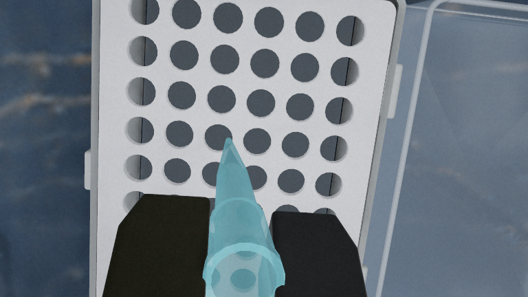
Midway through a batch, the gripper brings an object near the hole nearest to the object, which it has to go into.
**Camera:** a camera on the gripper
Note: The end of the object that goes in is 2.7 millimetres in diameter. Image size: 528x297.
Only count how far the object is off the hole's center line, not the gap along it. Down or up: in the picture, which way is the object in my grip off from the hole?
up
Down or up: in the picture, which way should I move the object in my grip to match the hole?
down
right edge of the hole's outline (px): (232, 138)
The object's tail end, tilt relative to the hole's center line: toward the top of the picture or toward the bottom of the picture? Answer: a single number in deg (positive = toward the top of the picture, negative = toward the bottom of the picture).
0
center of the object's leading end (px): (228, 140)
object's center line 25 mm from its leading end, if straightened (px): (222, 168)
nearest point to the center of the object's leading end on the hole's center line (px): (216, 144)
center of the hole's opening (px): (218, 138)
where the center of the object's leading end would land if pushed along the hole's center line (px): (229, 135)
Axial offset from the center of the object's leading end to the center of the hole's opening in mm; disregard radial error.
Hard to tell when looking along the axis: probably 0 to 10 mm. A side view would settle it.
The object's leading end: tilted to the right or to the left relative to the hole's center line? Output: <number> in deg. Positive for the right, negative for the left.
-5
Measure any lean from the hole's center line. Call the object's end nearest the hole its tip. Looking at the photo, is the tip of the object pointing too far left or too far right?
It's pointing too far left.
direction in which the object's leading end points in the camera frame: [-0.10, -0.24, 0.97]
